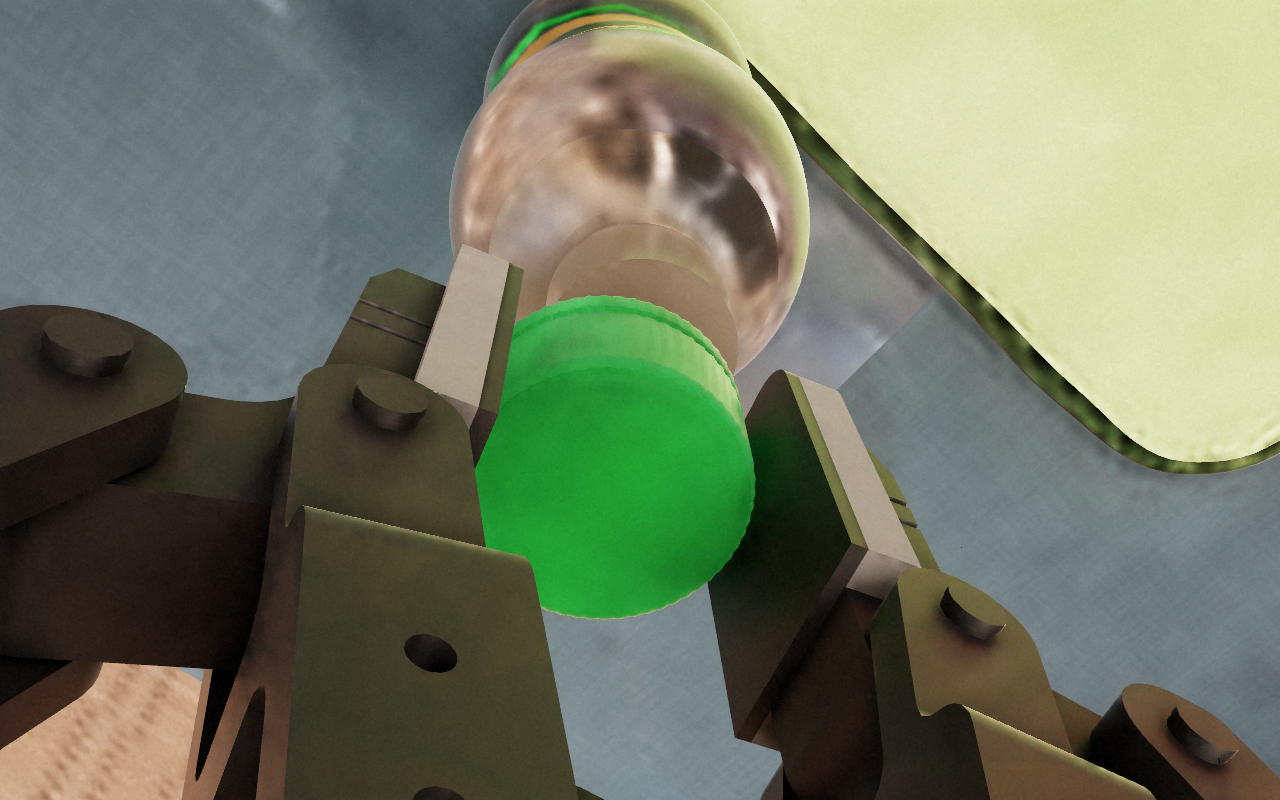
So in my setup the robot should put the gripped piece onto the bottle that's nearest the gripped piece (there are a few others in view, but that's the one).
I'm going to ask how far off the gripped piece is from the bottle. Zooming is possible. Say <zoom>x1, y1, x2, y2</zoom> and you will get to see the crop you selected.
<zoom>370, 70, 920, 620</zoom>
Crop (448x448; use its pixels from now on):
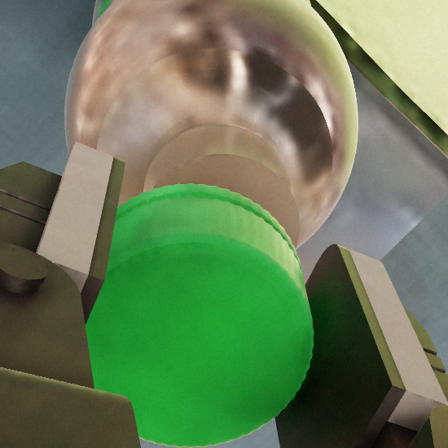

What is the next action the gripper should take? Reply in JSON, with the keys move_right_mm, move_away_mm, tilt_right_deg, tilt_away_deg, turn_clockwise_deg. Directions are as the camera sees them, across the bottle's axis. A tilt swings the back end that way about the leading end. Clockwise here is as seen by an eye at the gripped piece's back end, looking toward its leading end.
{"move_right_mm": 4.9, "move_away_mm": 2.1, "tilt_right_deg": -1, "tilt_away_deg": 1, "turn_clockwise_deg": 0}

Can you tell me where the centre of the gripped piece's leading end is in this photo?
(189, 286)

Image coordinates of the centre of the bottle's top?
(220, 229)

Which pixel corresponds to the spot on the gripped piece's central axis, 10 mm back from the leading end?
(191, 321)

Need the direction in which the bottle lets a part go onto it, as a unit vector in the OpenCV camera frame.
[-0.03, -0.44, 0.90]

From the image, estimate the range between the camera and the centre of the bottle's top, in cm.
15.2 cm

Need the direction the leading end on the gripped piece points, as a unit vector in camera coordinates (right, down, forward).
[-0.05, -0.43, 0.90]

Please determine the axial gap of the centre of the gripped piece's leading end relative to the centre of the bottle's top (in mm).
23.5

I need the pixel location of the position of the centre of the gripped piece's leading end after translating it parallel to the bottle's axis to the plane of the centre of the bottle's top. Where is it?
(189, 218)
